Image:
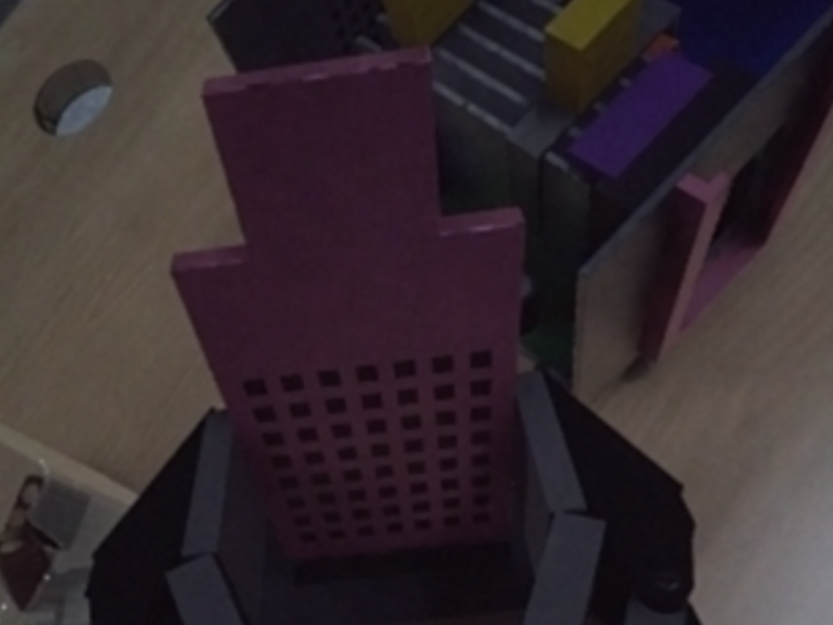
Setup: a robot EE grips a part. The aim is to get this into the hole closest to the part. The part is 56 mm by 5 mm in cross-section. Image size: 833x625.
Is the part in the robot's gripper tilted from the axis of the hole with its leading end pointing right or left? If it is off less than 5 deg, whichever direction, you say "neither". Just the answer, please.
neither
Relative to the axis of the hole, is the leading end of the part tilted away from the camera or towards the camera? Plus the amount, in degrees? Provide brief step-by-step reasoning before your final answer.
Leading end at [398, 545]
50 mm back along its center line: [373, 403]
If it were straight, that would be at [371, 391]
The difference has a component of 12.1 px towards the camera
At about 3.13 px/mm, that's 12.1 / 3.13 = 3.9 mm
Its rear end leans asin(3.9 / 50) = 4° that way, so its leading end points away from the camera
Answer: Away, 4 deg
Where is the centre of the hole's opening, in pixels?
[401, 563]
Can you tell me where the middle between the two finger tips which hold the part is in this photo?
[379, 427]
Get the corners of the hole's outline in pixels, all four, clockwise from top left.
[293, 565], [508, 540], [513, 561], [292, 586]
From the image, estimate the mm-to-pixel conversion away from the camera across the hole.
3.0
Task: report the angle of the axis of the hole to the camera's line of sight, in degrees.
37 deg
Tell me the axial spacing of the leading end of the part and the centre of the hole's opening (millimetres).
8.4 mm
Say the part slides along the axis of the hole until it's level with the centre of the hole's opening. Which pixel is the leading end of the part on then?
[401, 564]
